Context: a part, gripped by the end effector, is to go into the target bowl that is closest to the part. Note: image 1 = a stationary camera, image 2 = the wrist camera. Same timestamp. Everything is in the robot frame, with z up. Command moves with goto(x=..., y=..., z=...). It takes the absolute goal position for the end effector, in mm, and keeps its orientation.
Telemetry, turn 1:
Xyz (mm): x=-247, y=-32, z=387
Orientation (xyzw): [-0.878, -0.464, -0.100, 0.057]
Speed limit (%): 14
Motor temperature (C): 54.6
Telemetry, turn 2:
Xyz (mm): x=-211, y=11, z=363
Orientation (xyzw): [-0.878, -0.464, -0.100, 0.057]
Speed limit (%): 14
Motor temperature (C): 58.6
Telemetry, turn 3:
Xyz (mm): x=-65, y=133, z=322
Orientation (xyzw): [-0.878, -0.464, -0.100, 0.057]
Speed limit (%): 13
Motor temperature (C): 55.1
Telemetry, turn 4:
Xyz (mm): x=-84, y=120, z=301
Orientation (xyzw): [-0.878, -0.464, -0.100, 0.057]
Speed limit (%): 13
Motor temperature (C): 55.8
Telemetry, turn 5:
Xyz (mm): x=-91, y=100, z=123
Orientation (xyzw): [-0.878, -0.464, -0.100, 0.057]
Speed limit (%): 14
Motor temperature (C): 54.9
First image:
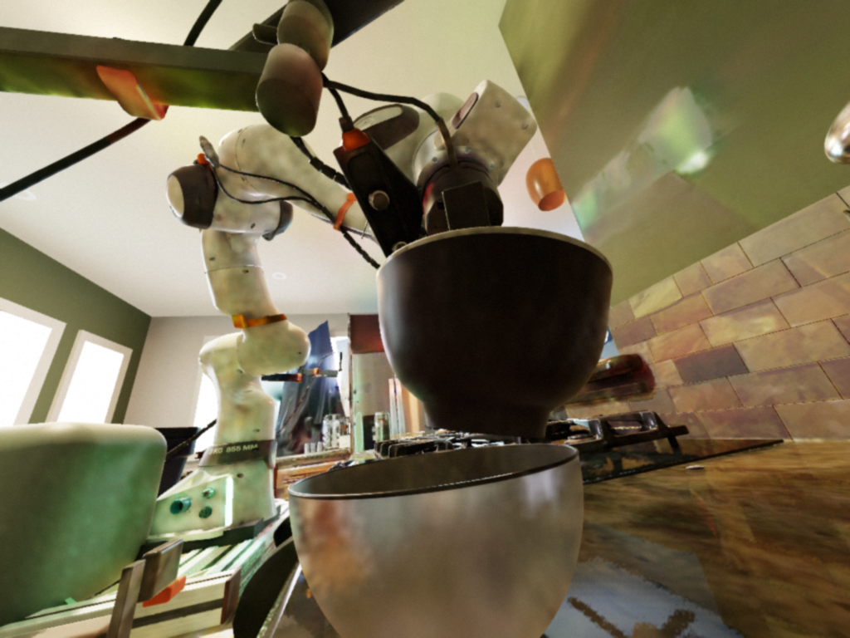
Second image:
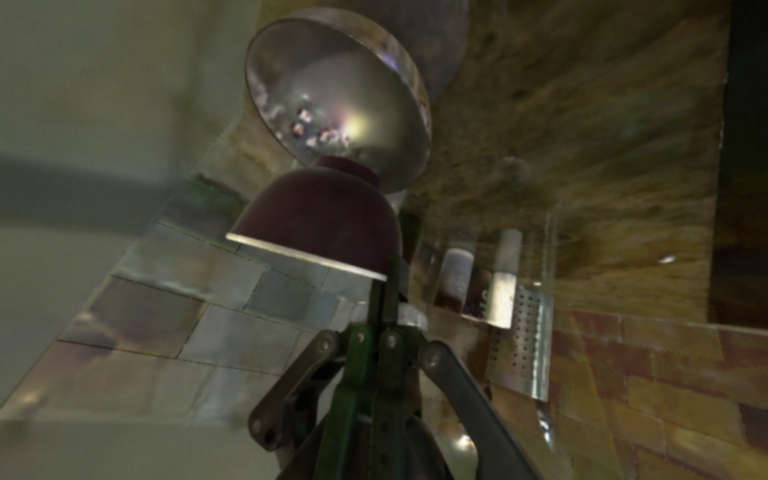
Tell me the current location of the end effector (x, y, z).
x=-91, y=100, z=123
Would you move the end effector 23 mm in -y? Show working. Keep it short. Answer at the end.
Now at x=-91, y=100, z=123
Move by x=0, y=-23, z=0
x: -91 + 0 = -91
y: 100 - 23 = 77
z: 123 + 0 = 123
So: goto(x=-91, y=77, z=123)
